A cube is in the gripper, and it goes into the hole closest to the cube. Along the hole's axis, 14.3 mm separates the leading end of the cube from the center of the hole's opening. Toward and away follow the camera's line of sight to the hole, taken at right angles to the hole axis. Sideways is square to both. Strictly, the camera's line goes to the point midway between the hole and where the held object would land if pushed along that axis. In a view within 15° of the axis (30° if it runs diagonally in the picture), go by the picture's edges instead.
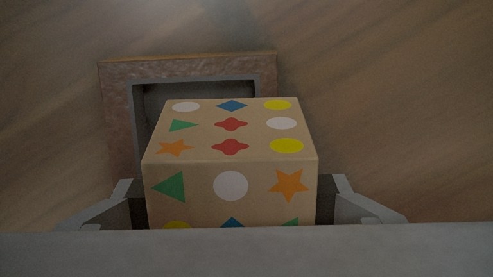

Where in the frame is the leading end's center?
[233, 155]

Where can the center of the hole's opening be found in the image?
[197, 141]

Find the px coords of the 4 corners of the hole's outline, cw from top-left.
[131, 84], [254, 78], [259, 195], [144, 198]

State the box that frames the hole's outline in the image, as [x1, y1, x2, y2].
[131, 78, 259, 198]

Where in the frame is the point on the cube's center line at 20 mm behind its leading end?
[233, 179]

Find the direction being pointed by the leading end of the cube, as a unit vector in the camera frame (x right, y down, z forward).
[-0.02, -0.43, 0.90]

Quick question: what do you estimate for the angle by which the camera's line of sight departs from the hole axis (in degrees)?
17

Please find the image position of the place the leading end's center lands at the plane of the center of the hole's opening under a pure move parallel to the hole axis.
[235, 146]

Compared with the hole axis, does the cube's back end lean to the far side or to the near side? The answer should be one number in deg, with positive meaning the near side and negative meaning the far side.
-9

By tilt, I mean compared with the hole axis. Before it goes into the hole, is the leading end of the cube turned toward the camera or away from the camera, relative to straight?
toward

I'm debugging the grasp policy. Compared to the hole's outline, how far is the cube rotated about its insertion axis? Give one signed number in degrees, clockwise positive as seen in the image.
2°

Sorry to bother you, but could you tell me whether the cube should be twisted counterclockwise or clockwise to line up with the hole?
Counterclockwise
